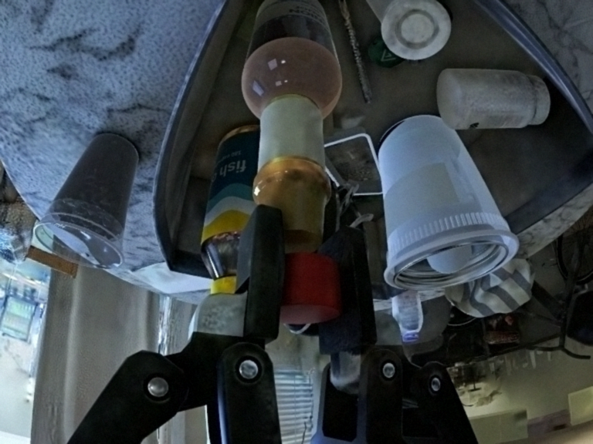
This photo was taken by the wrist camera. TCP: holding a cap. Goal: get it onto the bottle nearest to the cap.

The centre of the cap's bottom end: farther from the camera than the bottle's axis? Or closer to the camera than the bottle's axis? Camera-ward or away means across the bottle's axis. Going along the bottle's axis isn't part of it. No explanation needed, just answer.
farther
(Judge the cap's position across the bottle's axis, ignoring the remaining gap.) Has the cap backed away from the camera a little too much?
Yes
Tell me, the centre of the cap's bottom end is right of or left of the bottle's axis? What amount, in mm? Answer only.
right, 1.8 mm
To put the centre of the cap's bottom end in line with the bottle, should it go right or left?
left
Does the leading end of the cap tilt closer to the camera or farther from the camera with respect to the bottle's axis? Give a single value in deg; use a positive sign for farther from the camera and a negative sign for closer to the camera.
1
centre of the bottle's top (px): [292, 244]
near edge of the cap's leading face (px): [299, 251]
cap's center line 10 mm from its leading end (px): [299, 300]
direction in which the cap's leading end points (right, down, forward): [-0.01, -0.85, 0.53]
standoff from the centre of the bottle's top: 7.1 mm
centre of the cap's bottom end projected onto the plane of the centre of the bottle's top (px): [298, 247]
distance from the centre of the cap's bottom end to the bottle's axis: 3.1 mm
